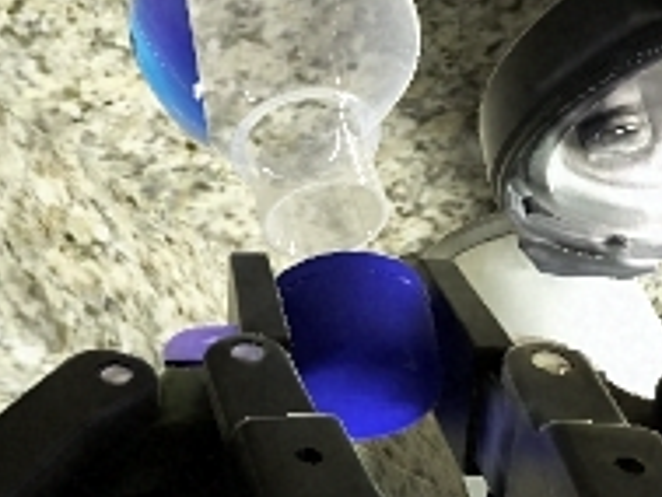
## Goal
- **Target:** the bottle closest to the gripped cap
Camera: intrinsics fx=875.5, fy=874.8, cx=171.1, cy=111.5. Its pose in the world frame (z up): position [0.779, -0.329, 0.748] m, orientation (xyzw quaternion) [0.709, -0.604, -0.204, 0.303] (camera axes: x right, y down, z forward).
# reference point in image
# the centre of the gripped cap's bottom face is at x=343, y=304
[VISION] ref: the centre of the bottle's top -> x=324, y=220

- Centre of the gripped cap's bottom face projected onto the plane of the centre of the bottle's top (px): x=323, y=227
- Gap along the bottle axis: 18.0 mm

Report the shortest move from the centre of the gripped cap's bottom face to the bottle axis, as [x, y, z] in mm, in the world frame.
[2.1, 0.4, 0.0]
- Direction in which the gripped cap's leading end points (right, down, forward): [0.03, -0.64, 0.76]

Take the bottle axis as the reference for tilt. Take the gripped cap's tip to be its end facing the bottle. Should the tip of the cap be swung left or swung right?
It should be swung left.

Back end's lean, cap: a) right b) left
b

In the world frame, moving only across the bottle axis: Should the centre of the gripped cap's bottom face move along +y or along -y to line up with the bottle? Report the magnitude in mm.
+y, 0.4 mm
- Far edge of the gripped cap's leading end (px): x=355, y=351

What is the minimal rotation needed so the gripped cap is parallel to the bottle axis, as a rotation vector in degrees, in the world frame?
[6, -1, 0]
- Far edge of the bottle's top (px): x=334, y=258
